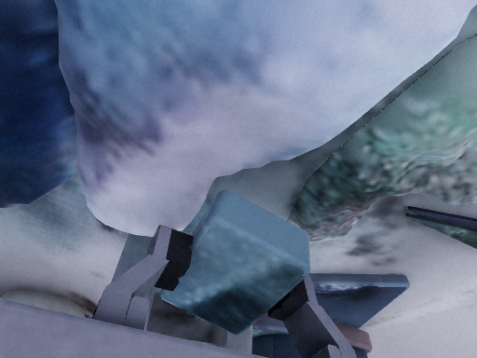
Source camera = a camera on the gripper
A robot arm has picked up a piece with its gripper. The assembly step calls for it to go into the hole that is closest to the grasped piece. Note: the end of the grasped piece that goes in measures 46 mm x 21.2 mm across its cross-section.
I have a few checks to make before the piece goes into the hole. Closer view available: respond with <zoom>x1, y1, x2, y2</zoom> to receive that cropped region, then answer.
<zoom>100, 178, 280, 358</zoom>
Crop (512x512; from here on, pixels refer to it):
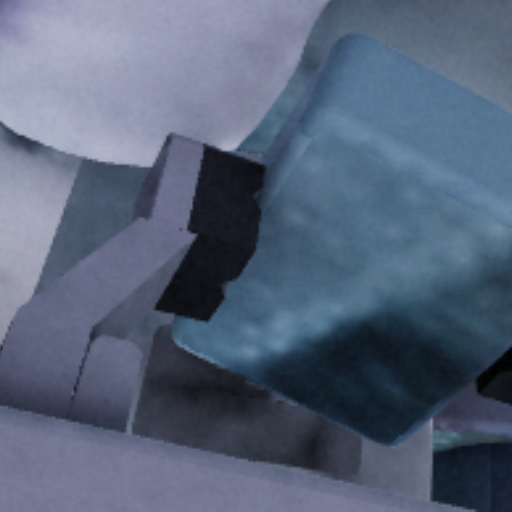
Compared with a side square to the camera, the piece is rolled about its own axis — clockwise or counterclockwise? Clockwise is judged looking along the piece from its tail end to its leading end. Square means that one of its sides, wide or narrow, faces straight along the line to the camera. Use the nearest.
counterclockwise
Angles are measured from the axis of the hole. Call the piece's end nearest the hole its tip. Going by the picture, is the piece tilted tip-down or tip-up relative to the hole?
tip-down
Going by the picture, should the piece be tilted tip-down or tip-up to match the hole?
tip-up
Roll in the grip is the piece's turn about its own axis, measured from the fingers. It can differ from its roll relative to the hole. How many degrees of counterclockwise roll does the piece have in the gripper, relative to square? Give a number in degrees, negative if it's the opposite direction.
-13
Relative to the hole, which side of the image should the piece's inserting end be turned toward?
Right
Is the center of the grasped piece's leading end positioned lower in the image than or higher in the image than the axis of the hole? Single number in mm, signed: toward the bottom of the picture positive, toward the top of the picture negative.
+0.3
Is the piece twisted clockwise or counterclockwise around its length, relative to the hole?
clockwise
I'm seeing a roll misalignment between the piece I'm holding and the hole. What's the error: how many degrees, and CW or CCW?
13° CW
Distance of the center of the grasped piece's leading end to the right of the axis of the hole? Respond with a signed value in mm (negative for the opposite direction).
-0.4
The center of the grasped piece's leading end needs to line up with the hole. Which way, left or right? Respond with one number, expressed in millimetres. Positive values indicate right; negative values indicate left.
+0.4
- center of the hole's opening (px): (257, 398)
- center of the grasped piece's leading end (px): (296, 348)
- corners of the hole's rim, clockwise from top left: (157, 322), (368, 363), (359, 477), (127, 440)
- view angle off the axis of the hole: 20°
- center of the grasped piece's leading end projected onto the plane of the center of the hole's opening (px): (255, 399)
